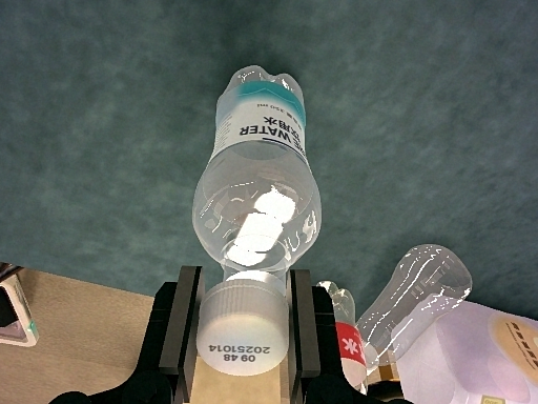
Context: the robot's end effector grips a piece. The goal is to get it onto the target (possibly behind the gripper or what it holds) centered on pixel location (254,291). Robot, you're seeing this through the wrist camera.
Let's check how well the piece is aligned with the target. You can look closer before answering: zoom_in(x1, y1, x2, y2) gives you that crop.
zoom_in(130, 210, 320, 400)
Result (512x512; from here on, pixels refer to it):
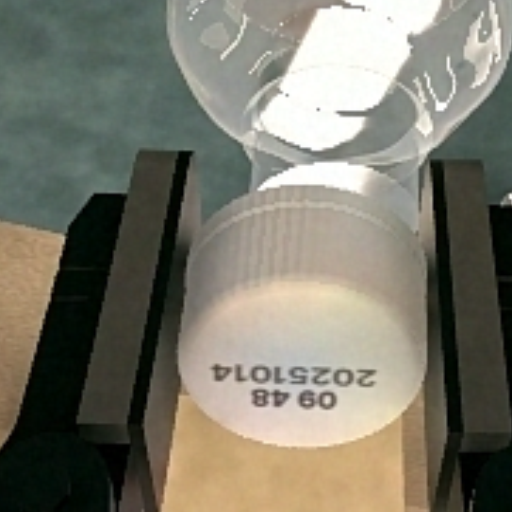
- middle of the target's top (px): (333, 219)

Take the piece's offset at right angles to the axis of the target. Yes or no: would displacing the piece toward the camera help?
No

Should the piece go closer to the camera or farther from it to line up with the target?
Farther

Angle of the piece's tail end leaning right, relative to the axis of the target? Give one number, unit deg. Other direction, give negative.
0

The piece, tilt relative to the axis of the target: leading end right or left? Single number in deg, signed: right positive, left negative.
0
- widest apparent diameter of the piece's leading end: 241 px
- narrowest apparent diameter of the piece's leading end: 174 px
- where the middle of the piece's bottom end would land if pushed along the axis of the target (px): (313, 169)

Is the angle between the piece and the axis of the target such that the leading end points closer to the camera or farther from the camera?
farther

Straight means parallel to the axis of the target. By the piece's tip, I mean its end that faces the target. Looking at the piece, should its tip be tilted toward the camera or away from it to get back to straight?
toward
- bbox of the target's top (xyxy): [247, 162, 418, 271]
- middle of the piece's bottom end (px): (307, 274)
